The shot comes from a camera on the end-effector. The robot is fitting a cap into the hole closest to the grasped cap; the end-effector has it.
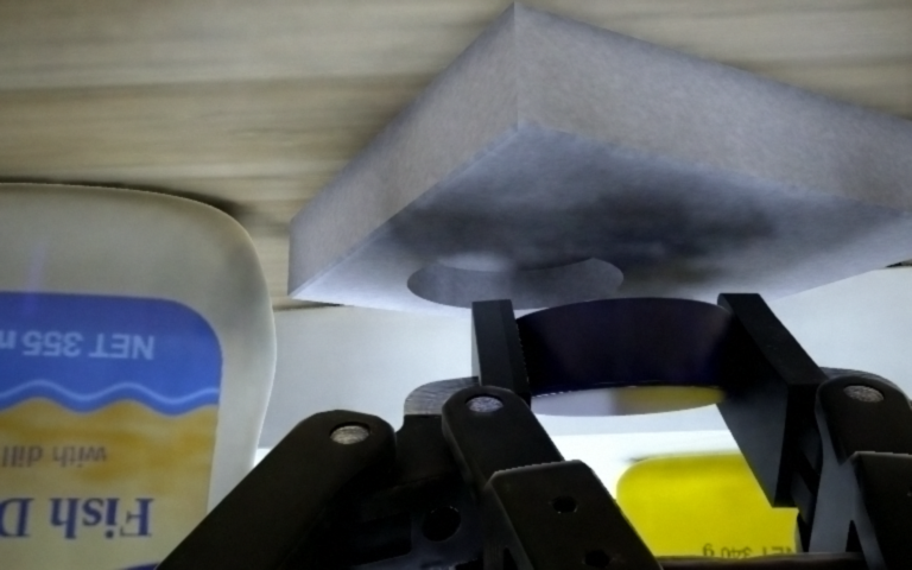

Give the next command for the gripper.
Move the cap 18.4 mm left and 4.2 mm away from the camera. Then slide it straight in.
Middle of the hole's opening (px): [514, 283]
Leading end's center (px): [615, 324]
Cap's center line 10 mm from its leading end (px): [619, 379]
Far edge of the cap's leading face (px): [611, 346]
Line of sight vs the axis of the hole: 74.3 degrees
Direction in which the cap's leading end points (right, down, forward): [-0.03, -0.96, 0.27]
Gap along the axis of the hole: 9.7 mm
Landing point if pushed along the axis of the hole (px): [612, 273]
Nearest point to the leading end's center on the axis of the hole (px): [515, 333]
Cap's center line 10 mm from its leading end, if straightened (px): [619, 379]
